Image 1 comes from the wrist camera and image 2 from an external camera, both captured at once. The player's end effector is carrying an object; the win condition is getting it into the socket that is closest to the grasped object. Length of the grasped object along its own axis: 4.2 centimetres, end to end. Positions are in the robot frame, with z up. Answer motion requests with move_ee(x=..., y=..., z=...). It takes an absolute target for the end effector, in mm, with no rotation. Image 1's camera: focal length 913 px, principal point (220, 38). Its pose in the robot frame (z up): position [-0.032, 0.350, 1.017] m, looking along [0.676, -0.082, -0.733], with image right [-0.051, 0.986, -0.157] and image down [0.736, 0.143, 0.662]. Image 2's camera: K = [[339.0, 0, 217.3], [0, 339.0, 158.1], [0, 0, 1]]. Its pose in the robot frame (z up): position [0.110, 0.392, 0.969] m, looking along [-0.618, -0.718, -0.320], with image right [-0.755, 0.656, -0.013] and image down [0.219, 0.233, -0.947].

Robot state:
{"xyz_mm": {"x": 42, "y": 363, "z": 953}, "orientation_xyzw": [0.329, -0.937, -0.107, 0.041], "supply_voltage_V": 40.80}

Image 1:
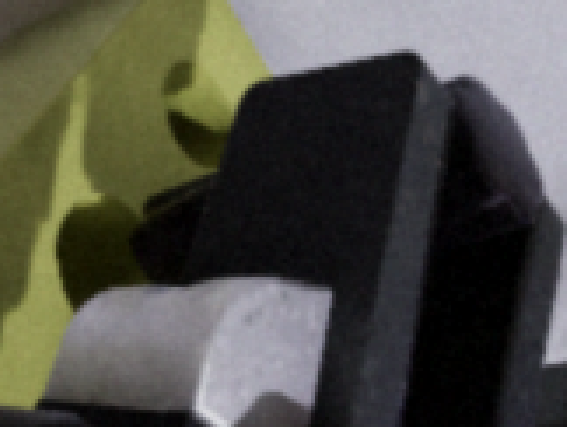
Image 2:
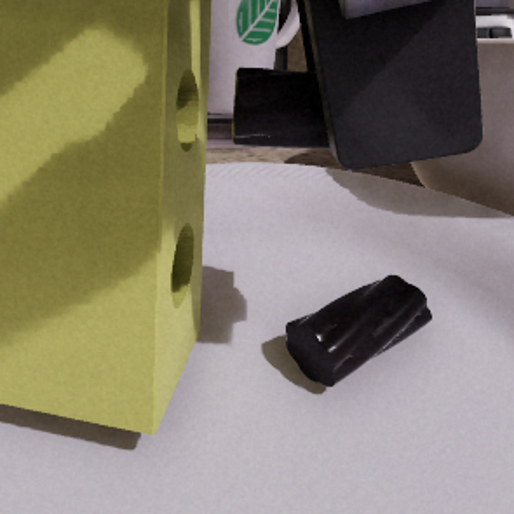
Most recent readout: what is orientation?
[0.329, -0.937, -0.107, 0.041]
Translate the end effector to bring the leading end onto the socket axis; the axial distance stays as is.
move_ee(x=41, y=362, z=951)
